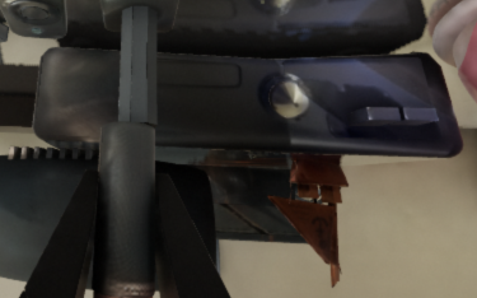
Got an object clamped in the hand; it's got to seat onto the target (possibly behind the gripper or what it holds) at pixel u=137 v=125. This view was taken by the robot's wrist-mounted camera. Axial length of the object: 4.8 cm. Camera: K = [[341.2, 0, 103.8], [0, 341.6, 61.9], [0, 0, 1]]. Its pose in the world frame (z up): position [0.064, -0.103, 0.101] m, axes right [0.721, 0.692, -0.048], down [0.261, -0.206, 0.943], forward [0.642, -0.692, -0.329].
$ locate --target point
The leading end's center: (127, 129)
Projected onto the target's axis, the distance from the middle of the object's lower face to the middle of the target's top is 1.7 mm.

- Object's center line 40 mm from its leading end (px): (123, 278)
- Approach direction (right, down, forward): [0.05, -0.94, 0.33]
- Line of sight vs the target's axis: 81 degrees
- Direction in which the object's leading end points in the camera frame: [0.06, -0.88, 0.47]
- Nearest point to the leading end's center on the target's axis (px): (137, 130)
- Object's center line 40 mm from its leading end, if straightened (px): (124, 274)
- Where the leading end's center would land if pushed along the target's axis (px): (127, 124)
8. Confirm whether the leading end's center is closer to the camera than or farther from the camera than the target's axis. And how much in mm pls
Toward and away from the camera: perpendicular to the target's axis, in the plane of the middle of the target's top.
Hard to tell from this view: somewhere between 7.0 mm closer and 4.0 mm farther. I'd look again from closer, or from another side.
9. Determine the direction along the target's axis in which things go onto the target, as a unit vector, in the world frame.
[0.00, 0.00, -1.00]
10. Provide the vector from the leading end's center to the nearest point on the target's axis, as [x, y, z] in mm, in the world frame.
[2.5, 1.8, 0.0]
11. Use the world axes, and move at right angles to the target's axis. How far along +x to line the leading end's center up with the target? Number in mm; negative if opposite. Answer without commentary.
+2.5
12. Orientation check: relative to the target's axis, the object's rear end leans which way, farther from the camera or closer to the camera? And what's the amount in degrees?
Closer, 9 degrees
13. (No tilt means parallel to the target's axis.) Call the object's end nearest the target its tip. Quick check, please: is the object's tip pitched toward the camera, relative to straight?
No
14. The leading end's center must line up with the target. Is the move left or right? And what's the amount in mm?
Right, 3.0 mm
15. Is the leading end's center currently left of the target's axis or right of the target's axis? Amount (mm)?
Left, 3.0 mm
